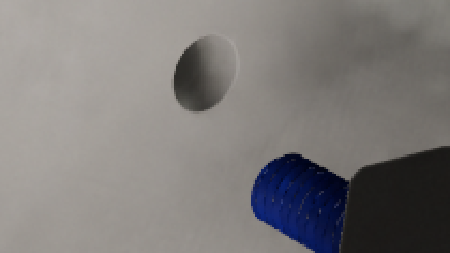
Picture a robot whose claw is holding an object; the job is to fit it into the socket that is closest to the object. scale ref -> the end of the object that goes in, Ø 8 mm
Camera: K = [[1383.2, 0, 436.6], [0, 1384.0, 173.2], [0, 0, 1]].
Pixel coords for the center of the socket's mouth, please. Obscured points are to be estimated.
(206, 73)
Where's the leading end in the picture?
(278, 186)
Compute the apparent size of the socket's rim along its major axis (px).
80 px
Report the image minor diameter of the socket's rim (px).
57 px
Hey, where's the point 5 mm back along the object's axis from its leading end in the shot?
(310, 204)
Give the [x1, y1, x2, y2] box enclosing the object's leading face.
[249, 151, 307, 221]
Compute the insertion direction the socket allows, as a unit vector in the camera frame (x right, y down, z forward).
[-0.73, -0.37, 0.58]
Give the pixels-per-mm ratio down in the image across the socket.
8.8
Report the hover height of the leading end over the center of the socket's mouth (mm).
17 mm
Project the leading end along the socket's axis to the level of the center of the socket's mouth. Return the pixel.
(176, 128)
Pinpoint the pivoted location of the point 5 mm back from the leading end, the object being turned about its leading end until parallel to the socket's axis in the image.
(310, 204)
